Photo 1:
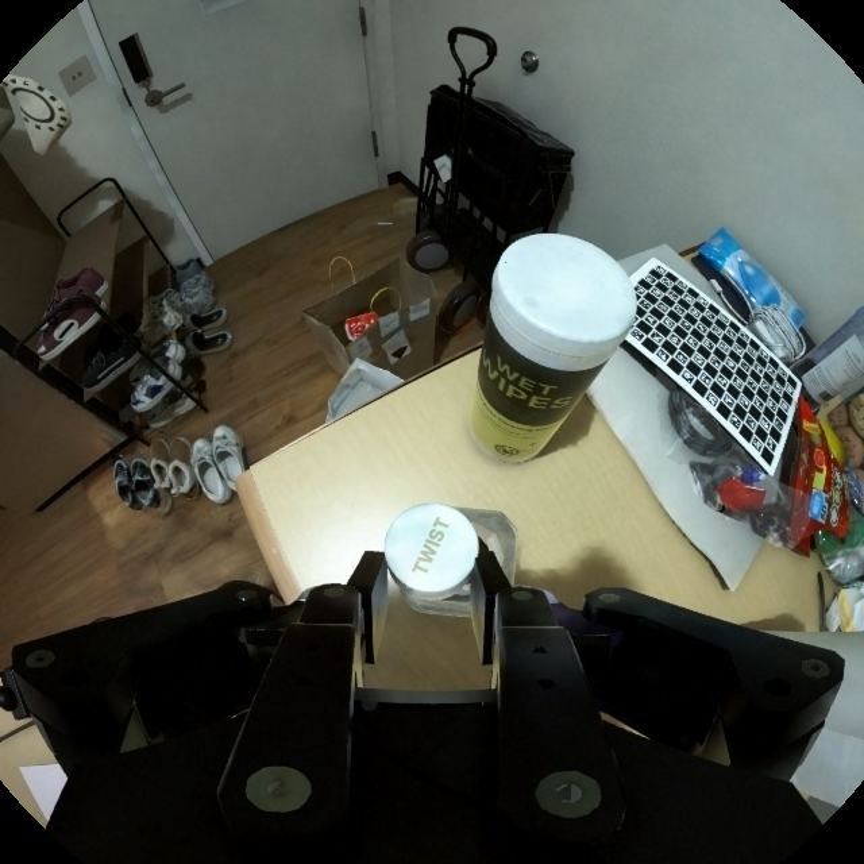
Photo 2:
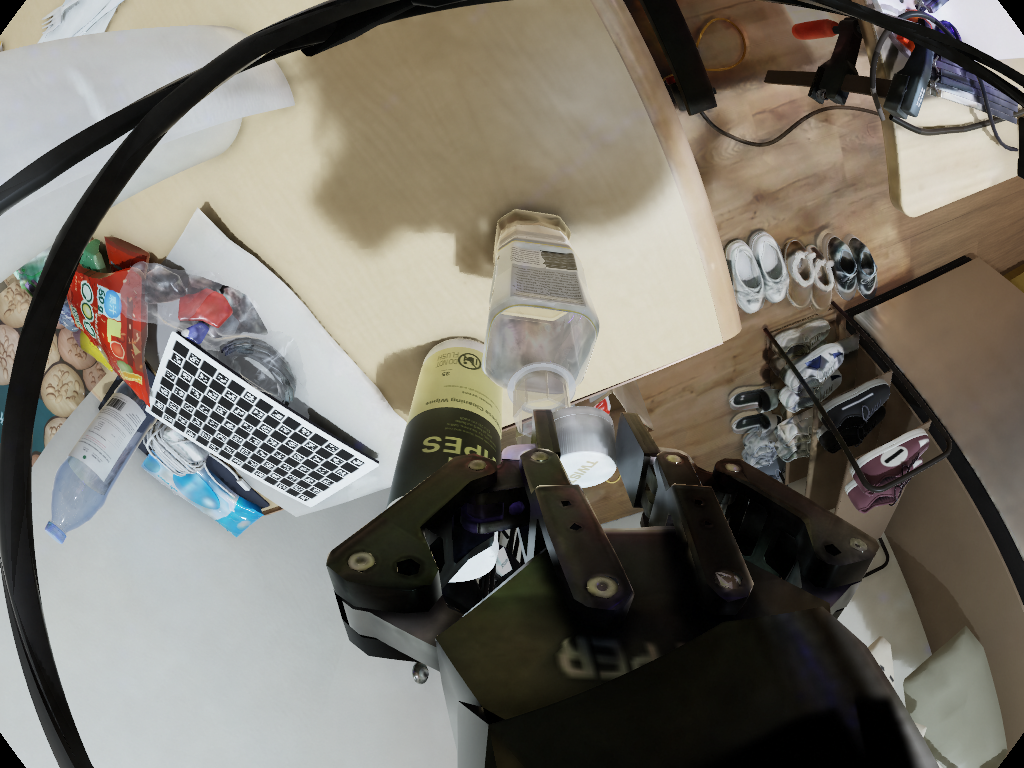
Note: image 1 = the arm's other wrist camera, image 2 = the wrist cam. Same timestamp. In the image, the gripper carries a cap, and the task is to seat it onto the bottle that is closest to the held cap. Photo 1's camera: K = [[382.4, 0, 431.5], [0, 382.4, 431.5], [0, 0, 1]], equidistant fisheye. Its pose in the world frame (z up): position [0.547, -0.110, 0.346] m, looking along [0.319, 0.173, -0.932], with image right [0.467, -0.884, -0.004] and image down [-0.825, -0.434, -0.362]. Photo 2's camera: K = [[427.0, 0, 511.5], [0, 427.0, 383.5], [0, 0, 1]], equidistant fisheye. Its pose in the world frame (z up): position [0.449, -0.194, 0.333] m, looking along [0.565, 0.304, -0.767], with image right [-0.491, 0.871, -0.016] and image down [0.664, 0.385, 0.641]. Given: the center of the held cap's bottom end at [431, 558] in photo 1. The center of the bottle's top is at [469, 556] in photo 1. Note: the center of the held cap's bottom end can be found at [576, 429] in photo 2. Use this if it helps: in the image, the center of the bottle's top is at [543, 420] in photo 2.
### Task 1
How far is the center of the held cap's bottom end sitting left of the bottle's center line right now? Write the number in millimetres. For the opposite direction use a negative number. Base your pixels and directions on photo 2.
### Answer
-14

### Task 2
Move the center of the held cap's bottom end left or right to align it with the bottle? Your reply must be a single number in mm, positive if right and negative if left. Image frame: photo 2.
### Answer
-14

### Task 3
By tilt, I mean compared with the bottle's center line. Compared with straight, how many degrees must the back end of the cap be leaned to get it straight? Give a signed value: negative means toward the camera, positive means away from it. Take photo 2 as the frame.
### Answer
-7°
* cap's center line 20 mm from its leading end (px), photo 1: [430, 547]
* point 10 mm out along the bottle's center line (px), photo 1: [471, 554]
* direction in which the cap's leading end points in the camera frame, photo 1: [0.02, 0.48, 0.88]
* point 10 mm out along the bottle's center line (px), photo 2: [544, 436]
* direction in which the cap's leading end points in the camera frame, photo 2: [0.00, -0.73, 0.68]
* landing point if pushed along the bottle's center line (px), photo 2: [575, 419]
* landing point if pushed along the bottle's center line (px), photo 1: [432, 558]

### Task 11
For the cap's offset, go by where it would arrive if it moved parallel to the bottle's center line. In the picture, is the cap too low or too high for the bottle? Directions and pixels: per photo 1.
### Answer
It's too low in the picture.

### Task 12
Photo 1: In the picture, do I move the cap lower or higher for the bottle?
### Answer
Move it higher in the picture.
